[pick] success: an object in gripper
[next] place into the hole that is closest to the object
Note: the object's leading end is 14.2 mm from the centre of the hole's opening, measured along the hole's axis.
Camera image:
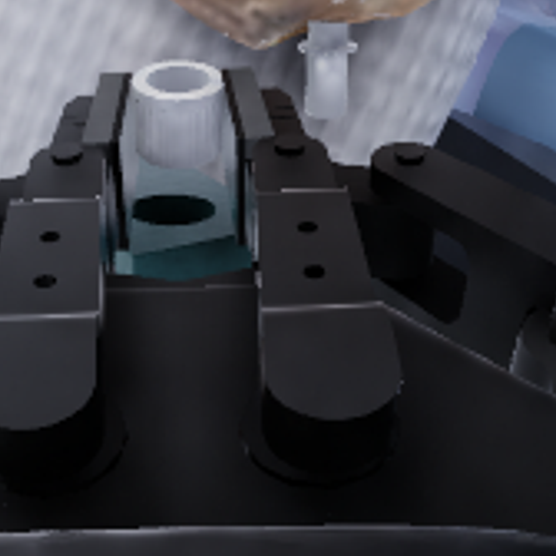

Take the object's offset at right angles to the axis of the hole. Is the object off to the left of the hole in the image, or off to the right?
It's off to the right.
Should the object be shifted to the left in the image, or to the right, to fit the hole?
It should be shifted to the left.
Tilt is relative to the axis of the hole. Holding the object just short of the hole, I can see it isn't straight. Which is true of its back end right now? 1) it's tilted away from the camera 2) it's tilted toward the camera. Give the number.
2
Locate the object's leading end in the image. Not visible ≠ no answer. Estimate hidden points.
(179, 148)
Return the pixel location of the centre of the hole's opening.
(171, 208)
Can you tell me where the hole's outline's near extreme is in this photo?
(171, 225)
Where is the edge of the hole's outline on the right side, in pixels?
(216, 208)
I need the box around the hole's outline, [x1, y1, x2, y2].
[126, 194, 216, 225]
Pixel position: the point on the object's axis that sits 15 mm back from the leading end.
(178, 85)
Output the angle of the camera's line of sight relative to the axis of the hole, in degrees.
69°
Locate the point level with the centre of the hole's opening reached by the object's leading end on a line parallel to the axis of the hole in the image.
(178, 209)
